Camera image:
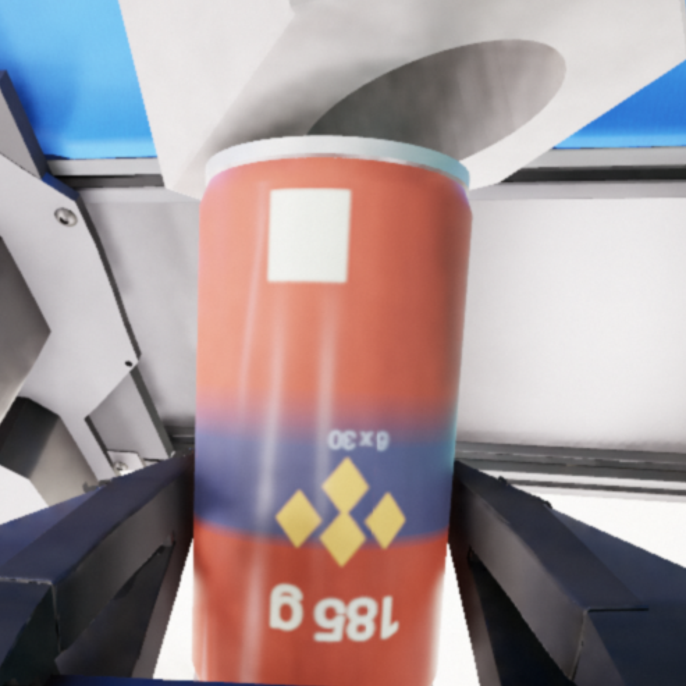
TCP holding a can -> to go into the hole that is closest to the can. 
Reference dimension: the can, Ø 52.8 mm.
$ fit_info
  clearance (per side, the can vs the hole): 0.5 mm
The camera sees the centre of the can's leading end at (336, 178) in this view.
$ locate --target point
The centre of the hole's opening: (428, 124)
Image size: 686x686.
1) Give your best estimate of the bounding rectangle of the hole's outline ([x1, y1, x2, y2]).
[298, 39, 565, 186]
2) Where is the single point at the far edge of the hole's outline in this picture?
(431, 171)
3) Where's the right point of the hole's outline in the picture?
(564, 77)
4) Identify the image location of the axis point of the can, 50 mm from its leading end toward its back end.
(324, 435)
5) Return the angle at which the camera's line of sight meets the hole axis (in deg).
68°
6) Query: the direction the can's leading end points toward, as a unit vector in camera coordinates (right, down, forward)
[0.04, -0.98, -0.17]
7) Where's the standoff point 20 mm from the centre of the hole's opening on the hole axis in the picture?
(451, 222)
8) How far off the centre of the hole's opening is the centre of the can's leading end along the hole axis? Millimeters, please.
8 mm
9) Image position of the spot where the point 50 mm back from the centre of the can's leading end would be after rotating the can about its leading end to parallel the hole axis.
(397, 428)
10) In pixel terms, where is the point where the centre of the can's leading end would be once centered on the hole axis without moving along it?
(437, 164)
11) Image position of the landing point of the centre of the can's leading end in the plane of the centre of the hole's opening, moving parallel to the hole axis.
(326, 137)
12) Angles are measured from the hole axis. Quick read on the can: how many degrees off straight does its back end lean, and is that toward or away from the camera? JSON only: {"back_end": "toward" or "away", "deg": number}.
{"back_end": "away", "deg": 4}
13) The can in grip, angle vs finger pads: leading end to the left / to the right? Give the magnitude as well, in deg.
0°
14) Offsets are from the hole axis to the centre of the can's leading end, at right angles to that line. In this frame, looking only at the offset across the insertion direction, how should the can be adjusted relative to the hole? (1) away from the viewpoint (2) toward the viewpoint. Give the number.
1
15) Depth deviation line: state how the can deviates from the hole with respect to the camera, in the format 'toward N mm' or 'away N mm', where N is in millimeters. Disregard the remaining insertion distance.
toward 10 mm
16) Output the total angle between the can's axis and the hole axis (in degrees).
18°
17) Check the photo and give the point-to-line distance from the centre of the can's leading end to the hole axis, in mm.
22 mm
